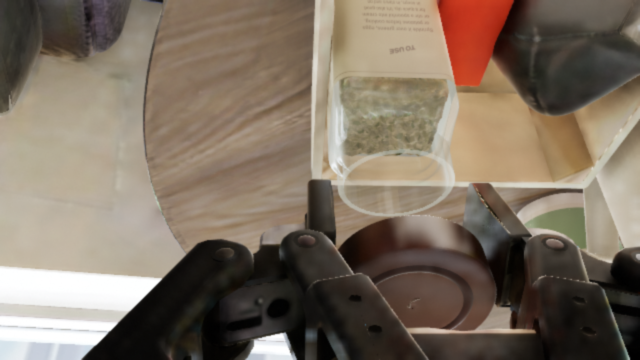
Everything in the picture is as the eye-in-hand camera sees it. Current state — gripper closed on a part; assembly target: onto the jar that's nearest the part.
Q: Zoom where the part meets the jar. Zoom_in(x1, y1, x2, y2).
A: zoom_in(250, 50, 530, 330)
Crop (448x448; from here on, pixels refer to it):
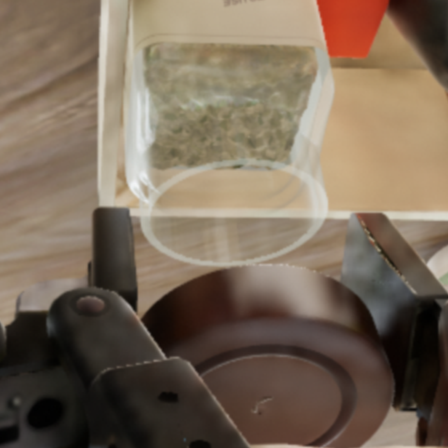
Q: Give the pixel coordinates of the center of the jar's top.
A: (233, 217)
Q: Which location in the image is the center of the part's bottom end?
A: (250, 354)
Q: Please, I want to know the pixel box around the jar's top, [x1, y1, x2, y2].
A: [141, 158, 327, 266]
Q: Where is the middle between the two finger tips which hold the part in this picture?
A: (233, 246)
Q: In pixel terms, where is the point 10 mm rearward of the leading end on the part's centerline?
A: (258, 398)
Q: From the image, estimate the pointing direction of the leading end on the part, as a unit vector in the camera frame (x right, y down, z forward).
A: [-0.01, -0.62, 0.78]
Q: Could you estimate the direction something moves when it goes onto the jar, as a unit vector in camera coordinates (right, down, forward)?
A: [-0.01, -0.81, 0.58]
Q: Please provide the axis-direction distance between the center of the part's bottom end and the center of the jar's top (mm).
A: 33.4 mm
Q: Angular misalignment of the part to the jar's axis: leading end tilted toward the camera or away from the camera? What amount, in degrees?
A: Away, 16°
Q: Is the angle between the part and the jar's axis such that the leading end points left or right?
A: Left
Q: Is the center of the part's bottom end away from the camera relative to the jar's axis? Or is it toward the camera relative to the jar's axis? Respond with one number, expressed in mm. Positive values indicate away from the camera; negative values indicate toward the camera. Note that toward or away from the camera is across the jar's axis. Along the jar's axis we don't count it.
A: -5.1
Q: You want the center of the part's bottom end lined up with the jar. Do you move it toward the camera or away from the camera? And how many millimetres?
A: Away, 5.1 mm
